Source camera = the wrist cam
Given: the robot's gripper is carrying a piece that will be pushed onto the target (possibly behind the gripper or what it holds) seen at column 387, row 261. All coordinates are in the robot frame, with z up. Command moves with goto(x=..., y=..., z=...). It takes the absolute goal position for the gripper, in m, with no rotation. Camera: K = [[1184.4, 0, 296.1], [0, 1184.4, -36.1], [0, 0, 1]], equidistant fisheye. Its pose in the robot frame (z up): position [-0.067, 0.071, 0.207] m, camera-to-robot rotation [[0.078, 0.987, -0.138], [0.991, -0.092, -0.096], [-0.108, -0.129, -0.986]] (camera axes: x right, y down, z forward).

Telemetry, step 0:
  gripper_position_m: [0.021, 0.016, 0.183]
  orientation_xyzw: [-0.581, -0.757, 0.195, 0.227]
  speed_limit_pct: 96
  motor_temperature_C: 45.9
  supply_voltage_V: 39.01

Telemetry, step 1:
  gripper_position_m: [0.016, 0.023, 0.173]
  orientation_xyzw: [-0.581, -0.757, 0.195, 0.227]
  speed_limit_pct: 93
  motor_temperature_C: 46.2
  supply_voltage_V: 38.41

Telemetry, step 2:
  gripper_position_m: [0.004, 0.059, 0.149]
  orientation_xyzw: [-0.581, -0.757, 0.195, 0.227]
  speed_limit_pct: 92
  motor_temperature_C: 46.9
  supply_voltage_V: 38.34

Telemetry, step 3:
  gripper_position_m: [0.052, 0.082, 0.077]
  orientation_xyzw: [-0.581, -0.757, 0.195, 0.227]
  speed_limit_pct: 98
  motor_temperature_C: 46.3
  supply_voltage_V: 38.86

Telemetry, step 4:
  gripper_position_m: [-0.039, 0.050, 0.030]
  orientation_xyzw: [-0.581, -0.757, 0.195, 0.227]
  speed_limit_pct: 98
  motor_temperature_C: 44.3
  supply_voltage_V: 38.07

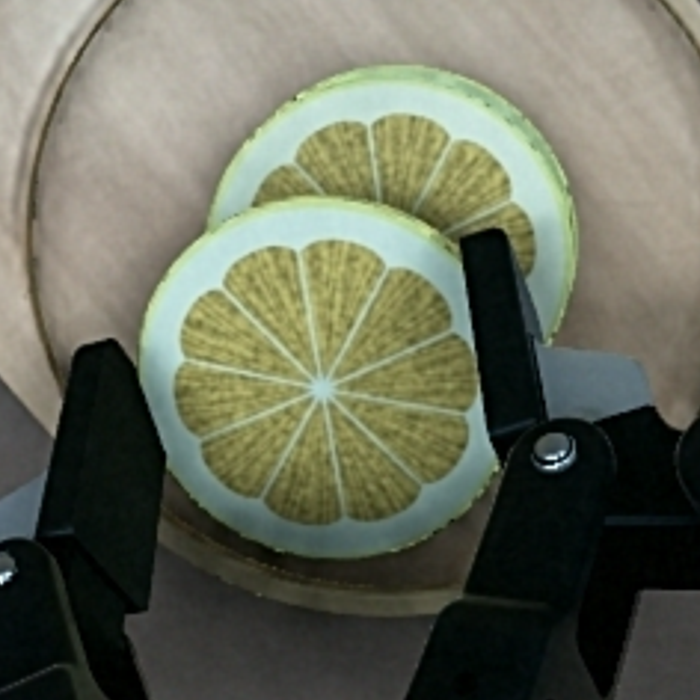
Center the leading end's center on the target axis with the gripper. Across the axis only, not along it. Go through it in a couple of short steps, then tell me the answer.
Now at [-0.039, 0.050, 0.030]
Move by [-0.017, 0.010, 0.000]
x: -0.039 - 0.017 = -0.056
y: 0.050 + 0.010 = 0.060
z: 0.030 + 0.000 = 0.030
=> goto(x=-0.056, y=0.060, z=0.030)
